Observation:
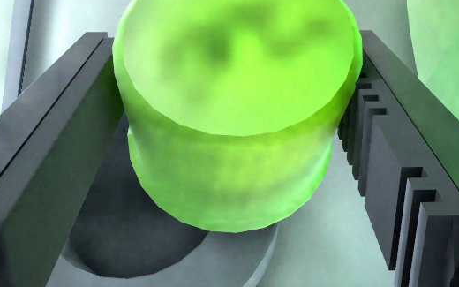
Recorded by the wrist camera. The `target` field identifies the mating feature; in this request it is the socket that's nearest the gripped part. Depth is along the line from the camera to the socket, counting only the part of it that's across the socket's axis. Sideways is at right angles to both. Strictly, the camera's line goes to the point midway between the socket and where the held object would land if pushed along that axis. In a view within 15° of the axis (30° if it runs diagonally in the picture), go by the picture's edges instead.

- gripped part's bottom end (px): (230, 137)
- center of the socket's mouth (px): (128, 176)
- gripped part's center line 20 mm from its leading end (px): (227, 78)
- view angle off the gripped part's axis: 27°
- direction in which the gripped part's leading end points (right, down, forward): [0.00, 0.50, 0.87]
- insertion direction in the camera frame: [0.03, 0.38, 0.92]
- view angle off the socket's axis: 20°
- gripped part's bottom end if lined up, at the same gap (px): (122, 167)

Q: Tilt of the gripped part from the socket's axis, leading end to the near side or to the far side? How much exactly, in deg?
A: 6° to the near side
